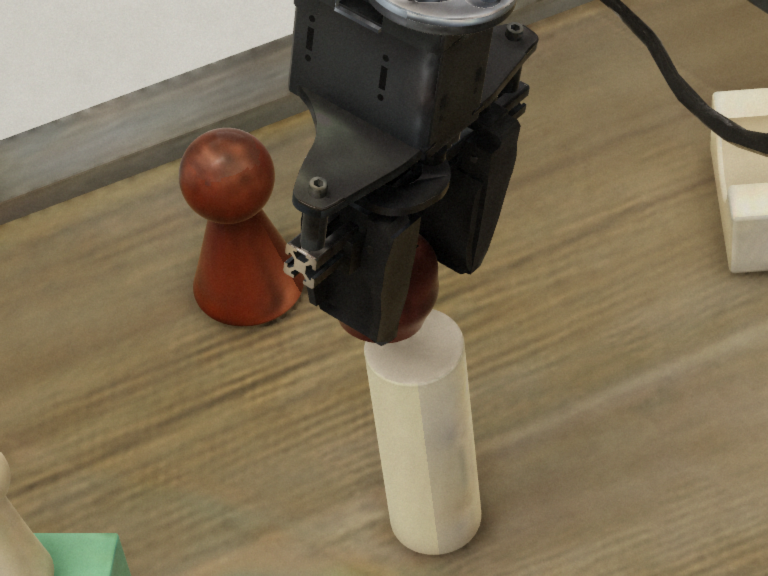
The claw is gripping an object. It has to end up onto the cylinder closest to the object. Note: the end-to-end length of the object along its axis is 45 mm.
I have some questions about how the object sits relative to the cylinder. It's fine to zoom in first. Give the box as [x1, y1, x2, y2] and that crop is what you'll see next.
[300, 210, 550, 460]
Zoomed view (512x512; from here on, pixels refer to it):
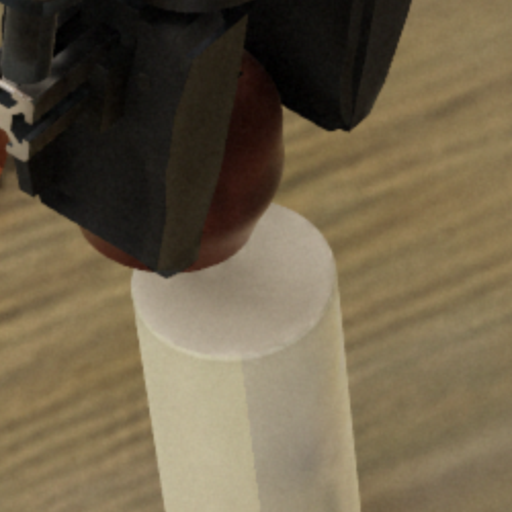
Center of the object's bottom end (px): [165, 214]
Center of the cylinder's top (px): [233, 274]
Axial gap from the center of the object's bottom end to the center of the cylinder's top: 12 mm
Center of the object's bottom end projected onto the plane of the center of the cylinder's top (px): [173, 269]
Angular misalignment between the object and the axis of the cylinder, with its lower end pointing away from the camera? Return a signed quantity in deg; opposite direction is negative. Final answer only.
-9
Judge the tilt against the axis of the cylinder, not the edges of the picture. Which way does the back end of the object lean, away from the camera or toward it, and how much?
Away from the camera, 9 degrees.
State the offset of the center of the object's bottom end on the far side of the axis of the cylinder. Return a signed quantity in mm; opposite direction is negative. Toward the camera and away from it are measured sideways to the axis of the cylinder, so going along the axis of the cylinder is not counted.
2
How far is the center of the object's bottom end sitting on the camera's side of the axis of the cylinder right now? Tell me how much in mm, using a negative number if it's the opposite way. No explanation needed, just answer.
-2
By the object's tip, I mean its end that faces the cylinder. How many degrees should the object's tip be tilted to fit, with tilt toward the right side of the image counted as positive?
8°
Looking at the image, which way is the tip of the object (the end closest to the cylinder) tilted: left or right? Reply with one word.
left
